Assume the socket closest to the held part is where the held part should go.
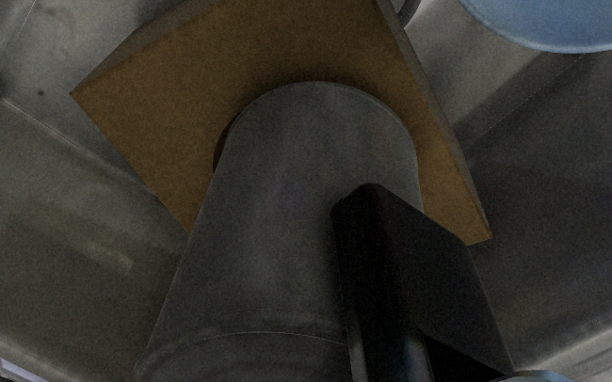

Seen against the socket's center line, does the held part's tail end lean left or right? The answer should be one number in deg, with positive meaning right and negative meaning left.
-1
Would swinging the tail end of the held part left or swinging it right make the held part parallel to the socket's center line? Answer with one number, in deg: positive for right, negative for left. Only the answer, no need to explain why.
1
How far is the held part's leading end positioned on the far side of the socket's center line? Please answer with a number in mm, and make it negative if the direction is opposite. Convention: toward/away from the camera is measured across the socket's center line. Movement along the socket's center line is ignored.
-6.6
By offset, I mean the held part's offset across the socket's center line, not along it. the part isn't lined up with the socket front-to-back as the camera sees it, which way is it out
forward, toward the camera
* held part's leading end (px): (317, 169)
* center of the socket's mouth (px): (305, 176)
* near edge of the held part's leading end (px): (326, 80)
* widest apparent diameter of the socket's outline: 190 px
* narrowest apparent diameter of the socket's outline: 155 px
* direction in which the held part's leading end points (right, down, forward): [0.13, -0.54, 0.83]
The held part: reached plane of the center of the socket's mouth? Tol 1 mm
no
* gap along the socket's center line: 5.8 mm
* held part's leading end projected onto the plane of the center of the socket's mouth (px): (318, 155)
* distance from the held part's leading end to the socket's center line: 7.1 mm
